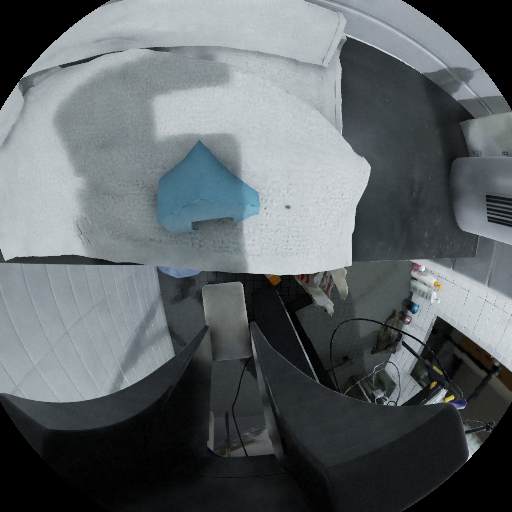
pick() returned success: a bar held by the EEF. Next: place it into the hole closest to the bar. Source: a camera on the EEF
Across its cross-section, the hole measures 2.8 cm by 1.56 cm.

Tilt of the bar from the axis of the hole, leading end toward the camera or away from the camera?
Away

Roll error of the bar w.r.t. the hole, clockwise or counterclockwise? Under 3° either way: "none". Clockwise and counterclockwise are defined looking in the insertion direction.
none

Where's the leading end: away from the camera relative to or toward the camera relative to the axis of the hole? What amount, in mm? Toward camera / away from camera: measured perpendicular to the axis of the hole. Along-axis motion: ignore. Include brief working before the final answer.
Leading end at (222, 283), hole at (211, 223)
Gap along the axis ≈ 35.9 mm
Pushed straight in, it lands at (216, 229)
Its miss has a component of 6.5 px away from the camera
Scale that way ≈ 0.53 px/mm
Offset = 6.5 / 0.53 = 12.3 mm
=> Away, 12.3 mm

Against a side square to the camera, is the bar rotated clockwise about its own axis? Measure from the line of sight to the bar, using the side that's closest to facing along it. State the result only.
No

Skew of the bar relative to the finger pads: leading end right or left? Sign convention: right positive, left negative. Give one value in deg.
-3
